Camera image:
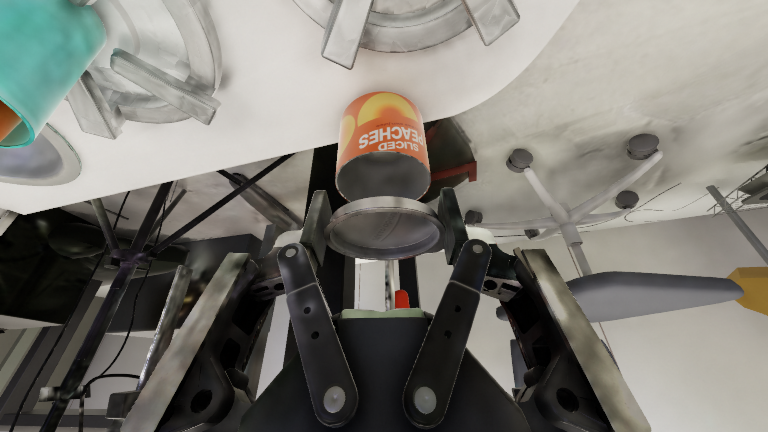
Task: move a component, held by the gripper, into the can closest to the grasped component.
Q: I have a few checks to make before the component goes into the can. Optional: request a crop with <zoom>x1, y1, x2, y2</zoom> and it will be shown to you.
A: <zoom>260, 90, 500, 330</zoom>
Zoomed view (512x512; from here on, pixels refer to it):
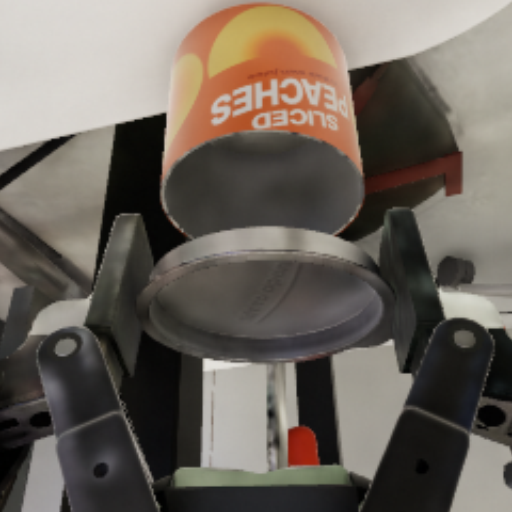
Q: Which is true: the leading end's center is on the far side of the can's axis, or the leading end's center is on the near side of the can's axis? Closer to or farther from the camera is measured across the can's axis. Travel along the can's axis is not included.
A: near side
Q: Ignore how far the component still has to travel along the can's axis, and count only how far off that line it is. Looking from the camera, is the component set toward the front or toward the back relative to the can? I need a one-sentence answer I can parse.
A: It is set toward the front.
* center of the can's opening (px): (262, 201)
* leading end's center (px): (265, 291)
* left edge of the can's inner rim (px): (164, 203)
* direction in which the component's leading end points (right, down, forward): [-0.02, -0.87, 0.50]
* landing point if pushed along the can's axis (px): (262, 178)
